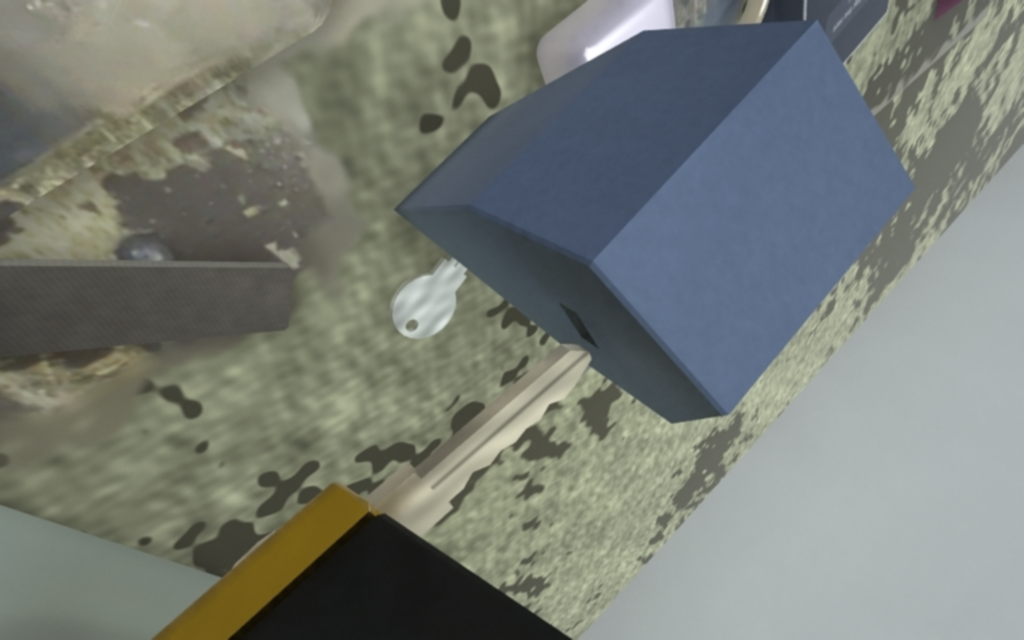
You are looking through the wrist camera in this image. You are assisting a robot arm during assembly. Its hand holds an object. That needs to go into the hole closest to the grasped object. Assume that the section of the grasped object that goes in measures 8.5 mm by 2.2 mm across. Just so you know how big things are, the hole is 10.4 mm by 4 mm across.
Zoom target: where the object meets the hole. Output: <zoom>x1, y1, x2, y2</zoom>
<zoom>410, 230, 720, 540</zoom>
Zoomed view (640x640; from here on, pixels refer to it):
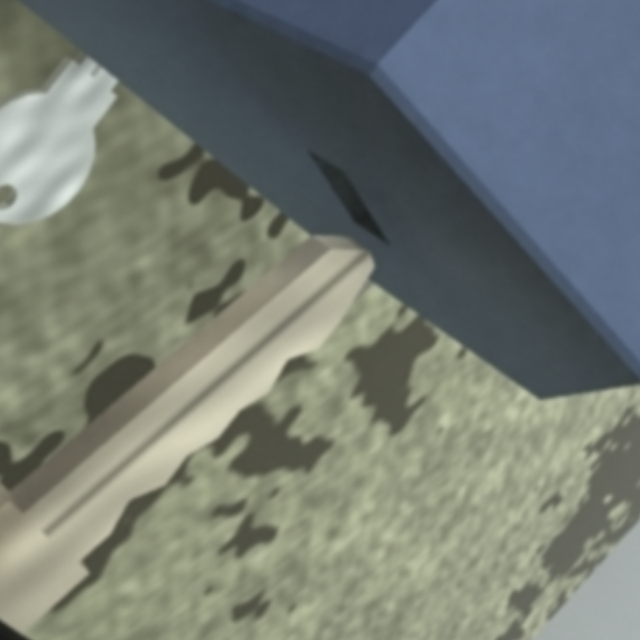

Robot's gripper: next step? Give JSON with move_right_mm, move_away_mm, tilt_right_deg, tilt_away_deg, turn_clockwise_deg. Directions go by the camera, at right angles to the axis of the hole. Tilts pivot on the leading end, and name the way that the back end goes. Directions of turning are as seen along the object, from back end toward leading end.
{"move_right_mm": -3.3, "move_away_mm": 5.5, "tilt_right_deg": 6, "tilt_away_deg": 7, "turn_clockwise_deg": 0}

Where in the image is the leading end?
x=361, y=248

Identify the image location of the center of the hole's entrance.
x=350, y=199

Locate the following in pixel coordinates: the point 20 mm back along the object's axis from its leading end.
x=164, y=421

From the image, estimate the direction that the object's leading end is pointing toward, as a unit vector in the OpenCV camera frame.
[0.76, -0.62, 0.22]

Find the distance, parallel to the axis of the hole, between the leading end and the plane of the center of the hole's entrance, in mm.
4 mm

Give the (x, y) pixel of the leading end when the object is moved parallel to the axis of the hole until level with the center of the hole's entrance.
x=391, y=215

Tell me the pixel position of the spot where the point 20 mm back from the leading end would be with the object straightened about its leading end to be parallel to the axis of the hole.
x=186, y=443
